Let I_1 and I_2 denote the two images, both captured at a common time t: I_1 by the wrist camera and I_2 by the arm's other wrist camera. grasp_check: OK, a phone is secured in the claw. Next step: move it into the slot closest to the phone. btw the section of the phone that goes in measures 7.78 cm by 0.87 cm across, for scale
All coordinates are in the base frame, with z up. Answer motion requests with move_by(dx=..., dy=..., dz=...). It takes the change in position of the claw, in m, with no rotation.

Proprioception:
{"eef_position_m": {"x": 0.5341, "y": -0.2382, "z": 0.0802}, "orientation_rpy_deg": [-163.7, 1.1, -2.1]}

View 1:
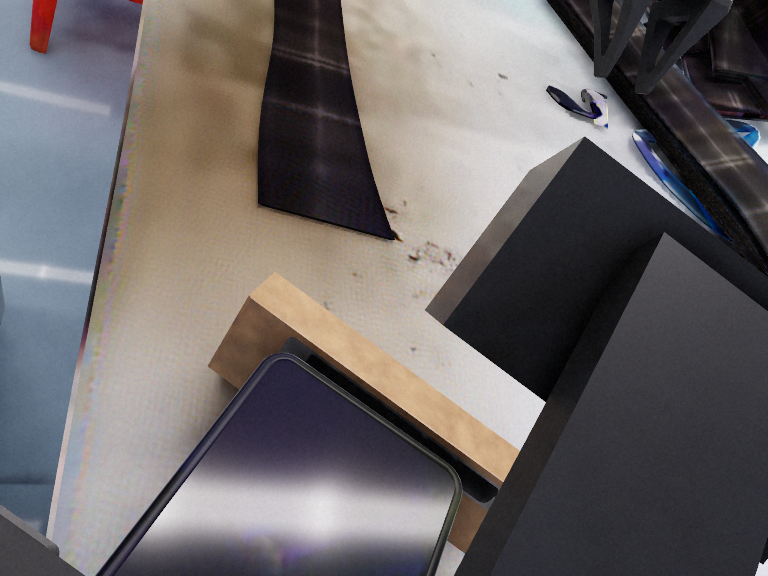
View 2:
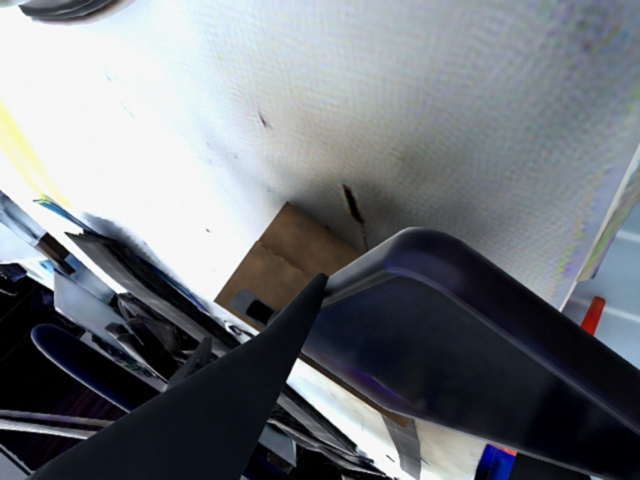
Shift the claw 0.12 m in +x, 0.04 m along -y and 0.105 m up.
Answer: move_by(dx=0.1200, dy=-0.0400, dz=0.1050)

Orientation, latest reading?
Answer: [-163.7, 1.1, -2.1]
